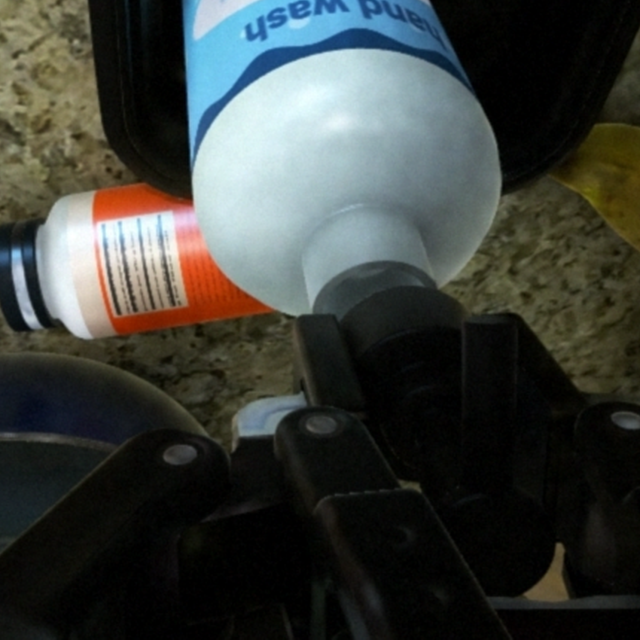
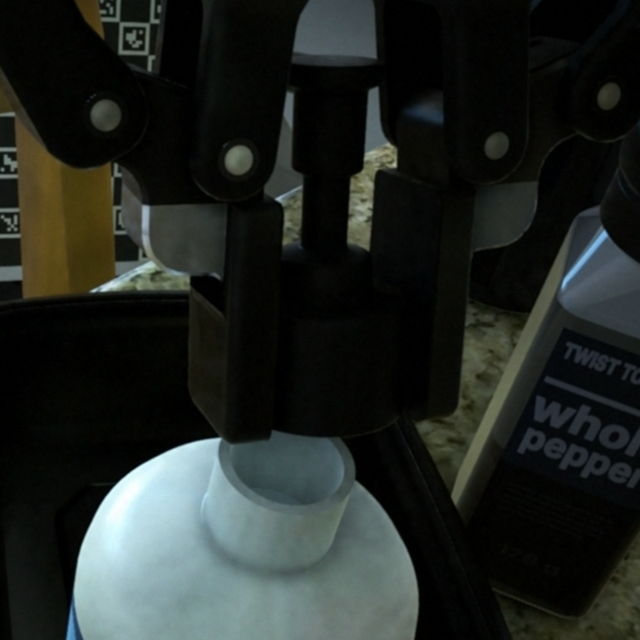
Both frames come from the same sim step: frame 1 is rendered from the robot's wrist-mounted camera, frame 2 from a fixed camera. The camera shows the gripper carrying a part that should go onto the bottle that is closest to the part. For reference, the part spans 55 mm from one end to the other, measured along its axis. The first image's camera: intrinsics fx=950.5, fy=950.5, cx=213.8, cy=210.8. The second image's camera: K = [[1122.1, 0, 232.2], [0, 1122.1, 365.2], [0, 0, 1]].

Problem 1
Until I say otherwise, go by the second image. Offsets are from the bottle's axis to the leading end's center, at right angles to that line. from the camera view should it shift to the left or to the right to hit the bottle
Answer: to the left

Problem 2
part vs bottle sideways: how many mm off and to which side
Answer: 2 mm, right

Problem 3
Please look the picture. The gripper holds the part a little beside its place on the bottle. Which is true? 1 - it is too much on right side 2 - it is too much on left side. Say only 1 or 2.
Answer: 1

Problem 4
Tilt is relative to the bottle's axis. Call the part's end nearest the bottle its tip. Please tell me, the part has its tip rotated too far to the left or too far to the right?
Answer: Too far to the right.

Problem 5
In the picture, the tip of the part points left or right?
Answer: right

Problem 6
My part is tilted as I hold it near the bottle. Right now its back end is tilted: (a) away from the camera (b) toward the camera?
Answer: a

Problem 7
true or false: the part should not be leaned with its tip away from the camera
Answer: false

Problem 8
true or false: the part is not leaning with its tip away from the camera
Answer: true

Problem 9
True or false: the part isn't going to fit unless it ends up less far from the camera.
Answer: True

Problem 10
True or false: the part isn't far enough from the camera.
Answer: False

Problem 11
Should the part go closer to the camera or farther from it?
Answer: Closer
